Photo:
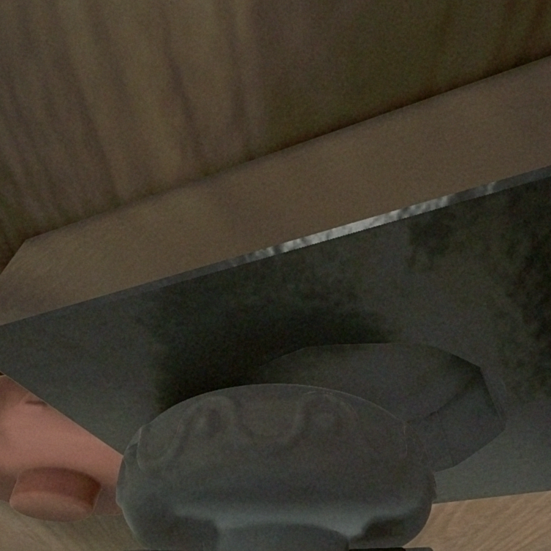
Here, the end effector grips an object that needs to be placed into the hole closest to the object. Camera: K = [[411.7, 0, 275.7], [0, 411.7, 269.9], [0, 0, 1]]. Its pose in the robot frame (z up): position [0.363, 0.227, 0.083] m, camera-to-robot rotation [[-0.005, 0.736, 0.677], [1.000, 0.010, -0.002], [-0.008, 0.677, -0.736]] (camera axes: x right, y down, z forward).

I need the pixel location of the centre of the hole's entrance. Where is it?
x=352, y=432
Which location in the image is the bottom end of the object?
x=276, y=447
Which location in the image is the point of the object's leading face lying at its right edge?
x=405, y=442
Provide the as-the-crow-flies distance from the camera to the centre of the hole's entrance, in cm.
10.1 cm
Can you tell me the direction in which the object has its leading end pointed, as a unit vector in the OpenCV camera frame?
[0.00, -0.68, 0.73]
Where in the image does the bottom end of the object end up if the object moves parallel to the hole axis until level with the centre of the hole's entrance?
x=276, y=430
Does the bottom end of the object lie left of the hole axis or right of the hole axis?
Left
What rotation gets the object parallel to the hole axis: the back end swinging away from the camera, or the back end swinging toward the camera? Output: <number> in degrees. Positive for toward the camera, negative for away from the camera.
0
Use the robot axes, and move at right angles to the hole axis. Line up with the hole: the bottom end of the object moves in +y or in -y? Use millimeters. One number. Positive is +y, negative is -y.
17.0
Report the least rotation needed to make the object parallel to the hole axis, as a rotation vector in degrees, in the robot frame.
[0, 0, 0]
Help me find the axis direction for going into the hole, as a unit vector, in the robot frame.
[0.00, 0.00, -1.00]
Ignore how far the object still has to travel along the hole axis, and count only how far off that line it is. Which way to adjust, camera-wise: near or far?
Far.
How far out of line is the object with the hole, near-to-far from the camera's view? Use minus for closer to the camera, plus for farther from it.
-1.9 mm
